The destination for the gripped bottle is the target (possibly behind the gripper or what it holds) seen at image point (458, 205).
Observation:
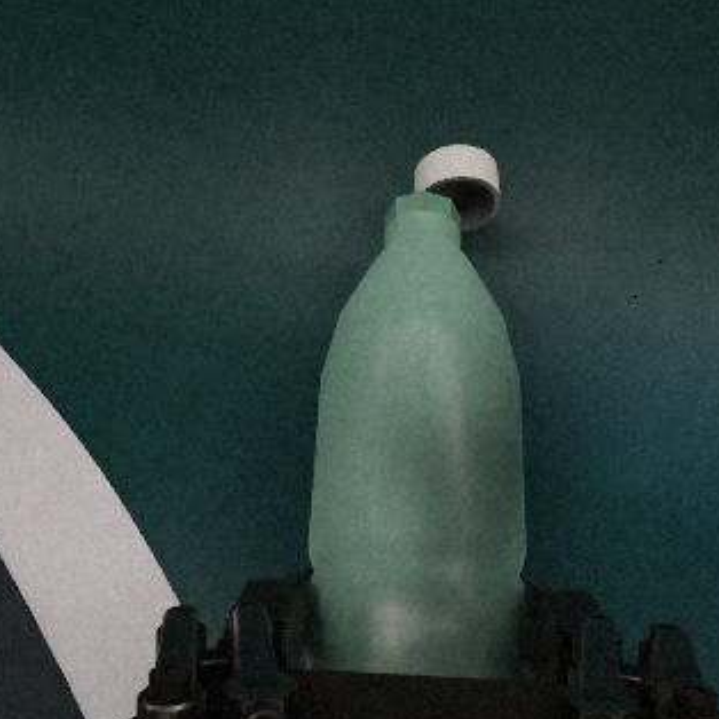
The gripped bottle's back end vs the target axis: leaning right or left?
Left

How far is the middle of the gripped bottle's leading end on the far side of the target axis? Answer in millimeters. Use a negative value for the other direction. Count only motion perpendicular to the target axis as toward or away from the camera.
-16.2

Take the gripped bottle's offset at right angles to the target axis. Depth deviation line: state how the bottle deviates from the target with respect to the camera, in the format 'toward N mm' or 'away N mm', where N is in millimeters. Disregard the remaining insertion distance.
toward 16.2 mm
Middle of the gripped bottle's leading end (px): (422, 216)
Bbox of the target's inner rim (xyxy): [421, 180, 495, 228]
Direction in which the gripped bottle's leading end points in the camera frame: [0.03, -0.91, 0.41]
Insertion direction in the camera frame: [-0.03, -0.92, 0.40]
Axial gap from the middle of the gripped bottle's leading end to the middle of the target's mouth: 16.1 mm
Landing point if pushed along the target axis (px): (420, 177)
